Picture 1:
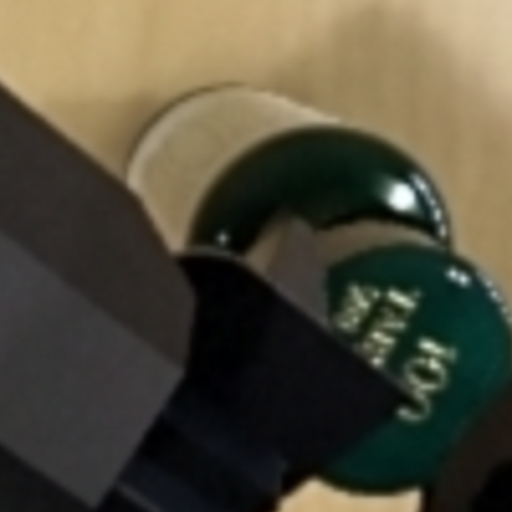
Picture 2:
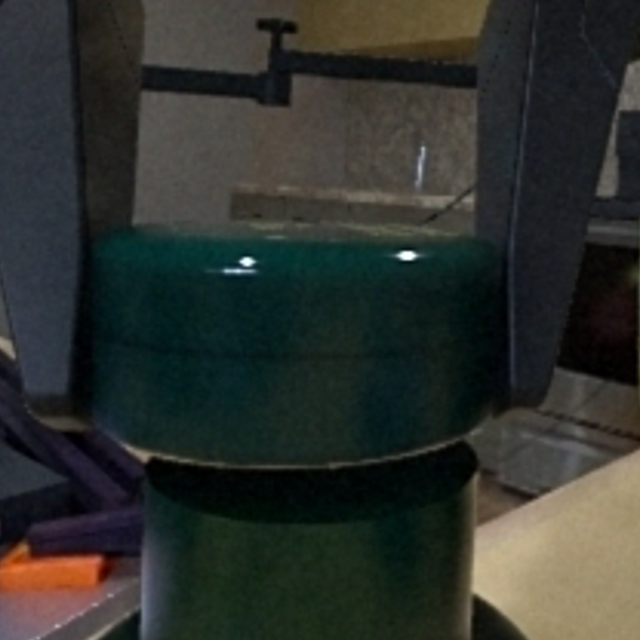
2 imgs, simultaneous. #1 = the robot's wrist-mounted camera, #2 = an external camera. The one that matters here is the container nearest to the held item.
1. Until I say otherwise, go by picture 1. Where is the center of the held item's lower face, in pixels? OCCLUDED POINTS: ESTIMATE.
(360, 342)
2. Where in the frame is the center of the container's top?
(371, 301)
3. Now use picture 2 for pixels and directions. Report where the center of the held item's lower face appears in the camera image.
(303, 403)
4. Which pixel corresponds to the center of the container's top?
(318, 454)
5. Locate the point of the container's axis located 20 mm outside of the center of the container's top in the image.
(326, 249)
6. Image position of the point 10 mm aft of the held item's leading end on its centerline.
(306, 308)
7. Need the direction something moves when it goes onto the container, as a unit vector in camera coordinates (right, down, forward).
[-0.05, 1.00, 0.06]
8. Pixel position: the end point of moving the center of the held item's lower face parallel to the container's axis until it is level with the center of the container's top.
(302, 434)
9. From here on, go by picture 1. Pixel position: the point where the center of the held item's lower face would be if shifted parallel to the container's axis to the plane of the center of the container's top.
(354, 337)
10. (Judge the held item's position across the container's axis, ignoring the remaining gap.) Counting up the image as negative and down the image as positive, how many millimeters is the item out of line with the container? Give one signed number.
+5.8 mm
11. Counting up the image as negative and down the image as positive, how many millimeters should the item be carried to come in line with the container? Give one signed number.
-5.8 mm
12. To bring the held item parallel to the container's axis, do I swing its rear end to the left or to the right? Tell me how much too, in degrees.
0°
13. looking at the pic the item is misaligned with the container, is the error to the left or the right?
to the left
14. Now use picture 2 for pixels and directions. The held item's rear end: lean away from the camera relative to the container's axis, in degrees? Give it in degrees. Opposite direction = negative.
1
